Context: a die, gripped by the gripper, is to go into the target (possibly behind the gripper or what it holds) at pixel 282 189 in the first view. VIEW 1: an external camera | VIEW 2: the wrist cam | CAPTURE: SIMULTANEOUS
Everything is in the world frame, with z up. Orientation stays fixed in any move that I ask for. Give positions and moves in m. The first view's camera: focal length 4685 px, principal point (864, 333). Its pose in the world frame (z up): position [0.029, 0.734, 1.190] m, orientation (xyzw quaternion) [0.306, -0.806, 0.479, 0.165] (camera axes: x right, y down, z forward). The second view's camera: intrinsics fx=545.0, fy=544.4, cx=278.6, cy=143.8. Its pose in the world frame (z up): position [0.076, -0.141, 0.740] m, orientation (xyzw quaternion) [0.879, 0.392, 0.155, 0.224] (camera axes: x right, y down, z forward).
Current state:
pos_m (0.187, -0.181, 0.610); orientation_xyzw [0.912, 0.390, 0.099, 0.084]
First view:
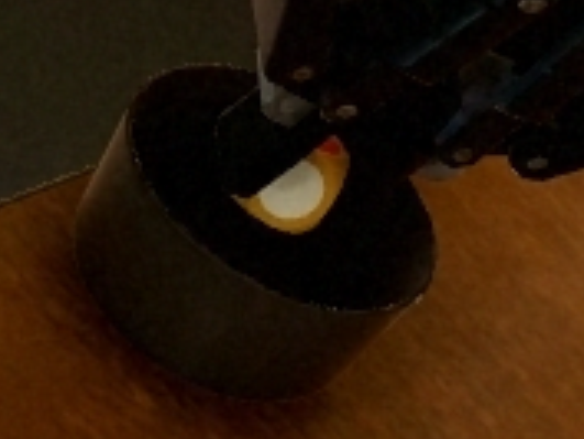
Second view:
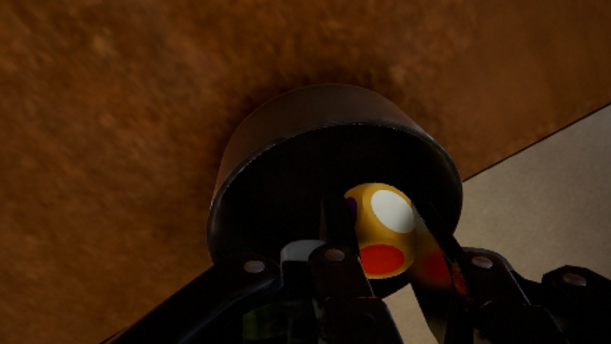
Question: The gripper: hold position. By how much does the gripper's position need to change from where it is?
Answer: (0.000, 0.000, 0.000)
